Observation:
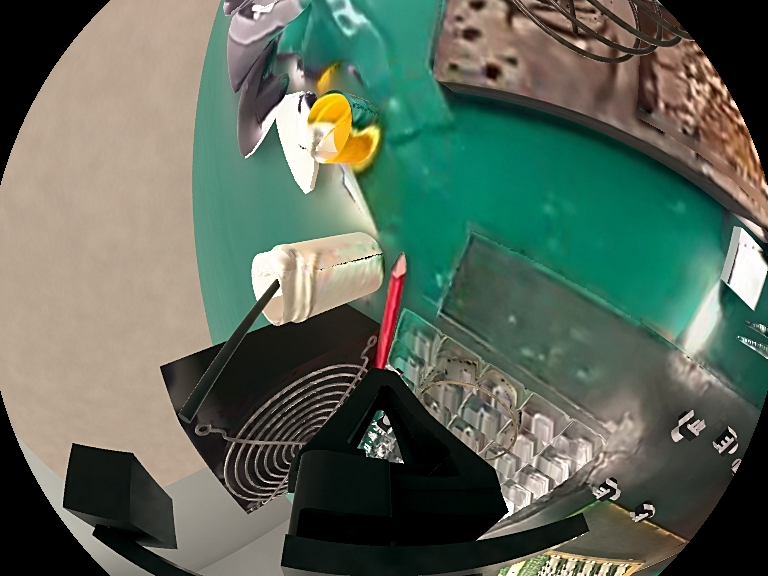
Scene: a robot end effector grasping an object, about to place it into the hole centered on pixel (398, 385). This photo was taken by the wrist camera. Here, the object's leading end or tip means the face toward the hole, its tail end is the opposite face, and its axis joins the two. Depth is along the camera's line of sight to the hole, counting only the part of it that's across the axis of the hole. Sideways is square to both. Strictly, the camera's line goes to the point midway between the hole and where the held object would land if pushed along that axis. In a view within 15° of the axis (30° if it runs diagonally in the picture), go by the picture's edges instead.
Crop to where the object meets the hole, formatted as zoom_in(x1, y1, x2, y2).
zoom_in(340, 310, 470, 440)
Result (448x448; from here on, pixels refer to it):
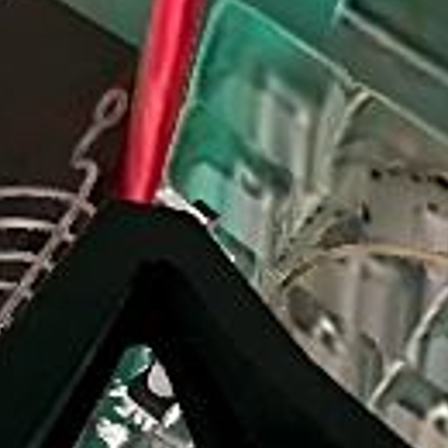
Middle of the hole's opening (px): (203, 259)
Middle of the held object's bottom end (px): (200, 228)
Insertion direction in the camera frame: [0.65, -0.25, 0.72]
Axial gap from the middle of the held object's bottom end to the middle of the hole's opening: 4 mm
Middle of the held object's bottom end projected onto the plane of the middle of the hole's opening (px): (214, 217)
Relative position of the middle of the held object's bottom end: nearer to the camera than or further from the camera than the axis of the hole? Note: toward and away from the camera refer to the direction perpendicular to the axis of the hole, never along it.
Nearer
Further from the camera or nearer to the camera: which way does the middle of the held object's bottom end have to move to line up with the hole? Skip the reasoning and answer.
Further
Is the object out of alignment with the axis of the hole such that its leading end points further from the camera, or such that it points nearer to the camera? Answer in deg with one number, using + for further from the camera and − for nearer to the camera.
7.0
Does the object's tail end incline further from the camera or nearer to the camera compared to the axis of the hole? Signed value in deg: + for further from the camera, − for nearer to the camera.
-7.0
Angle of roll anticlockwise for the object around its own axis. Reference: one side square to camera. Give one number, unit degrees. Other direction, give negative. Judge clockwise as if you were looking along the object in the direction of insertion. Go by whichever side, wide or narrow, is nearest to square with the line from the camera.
23.2
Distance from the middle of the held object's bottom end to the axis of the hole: 10 mm
